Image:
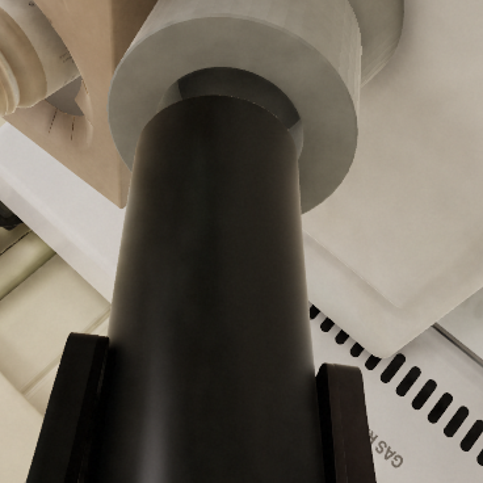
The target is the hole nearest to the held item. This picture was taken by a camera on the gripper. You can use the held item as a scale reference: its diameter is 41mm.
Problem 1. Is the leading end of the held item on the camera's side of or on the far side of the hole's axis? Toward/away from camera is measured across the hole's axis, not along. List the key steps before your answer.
Leading end at (216, 161), hole at (228, 134)
Gap along the axis ≈ 18.8 mm
Pushed straight in, it lands at (229, 120)
Its miss has a component of 13.6 px towards the camera
Scale that way ≈ 2.94 px/mm
Offset = 13.6 / 2.94 = 4.6 mm
=> Camera's side

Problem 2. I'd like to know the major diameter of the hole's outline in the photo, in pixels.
150 px

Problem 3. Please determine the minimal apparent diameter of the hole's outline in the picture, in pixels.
122 px

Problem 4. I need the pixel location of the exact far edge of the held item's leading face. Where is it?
(198, 217)

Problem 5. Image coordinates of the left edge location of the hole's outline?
(156, 111)

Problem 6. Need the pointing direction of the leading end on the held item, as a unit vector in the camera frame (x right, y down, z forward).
[0.03, -0.68, 0.73]

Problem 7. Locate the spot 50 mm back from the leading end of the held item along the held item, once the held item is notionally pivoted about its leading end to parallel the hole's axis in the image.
(167, 314)
